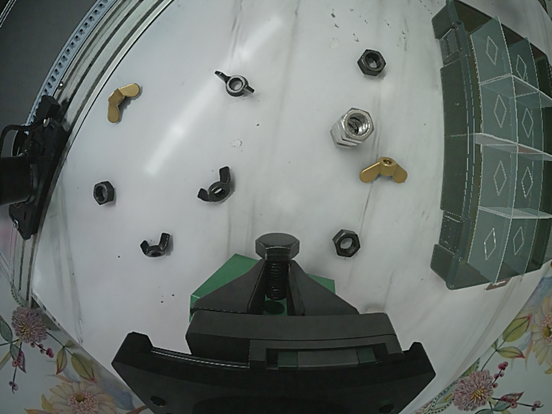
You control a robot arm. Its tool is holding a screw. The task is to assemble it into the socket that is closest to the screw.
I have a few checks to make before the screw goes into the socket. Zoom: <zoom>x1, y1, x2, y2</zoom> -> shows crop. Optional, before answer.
<zoom>220, 210, 360, 350</zoom>
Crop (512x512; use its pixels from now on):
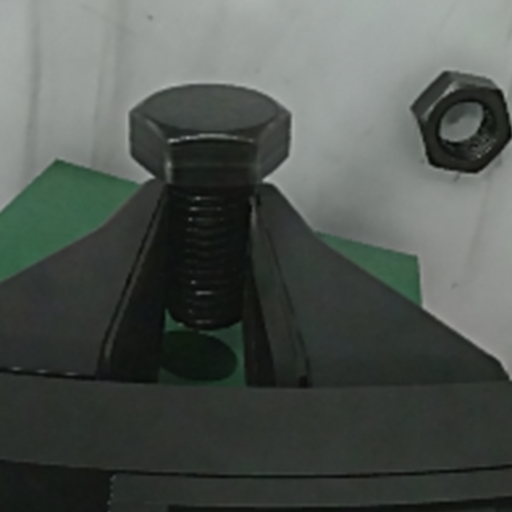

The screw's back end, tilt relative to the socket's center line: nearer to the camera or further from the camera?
Nearer

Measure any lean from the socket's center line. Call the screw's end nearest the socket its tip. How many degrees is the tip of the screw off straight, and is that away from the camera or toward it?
4°, away from the camera

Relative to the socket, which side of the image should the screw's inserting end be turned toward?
Left

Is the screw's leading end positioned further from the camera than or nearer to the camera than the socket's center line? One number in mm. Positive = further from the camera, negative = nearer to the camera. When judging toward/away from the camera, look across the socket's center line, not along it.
-2.3

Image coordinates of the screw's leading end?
[208, 310]

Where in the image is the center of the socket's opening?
[194, 355]

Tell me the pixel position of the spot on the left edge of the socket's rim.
[151, 343]

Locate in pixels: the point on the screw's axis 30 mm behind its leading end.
[211, 160]

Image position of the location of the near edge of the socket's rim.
[187, 379]

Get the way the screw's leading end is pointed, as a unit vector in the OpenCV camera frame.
[-0.01, 0.97, 0.23]

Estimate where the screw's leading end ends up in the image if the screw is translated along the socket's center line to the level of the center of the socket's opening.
[195, 362]

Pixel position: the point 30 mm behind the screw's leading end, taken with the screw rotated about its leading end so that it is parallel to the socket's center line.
[246, 161]
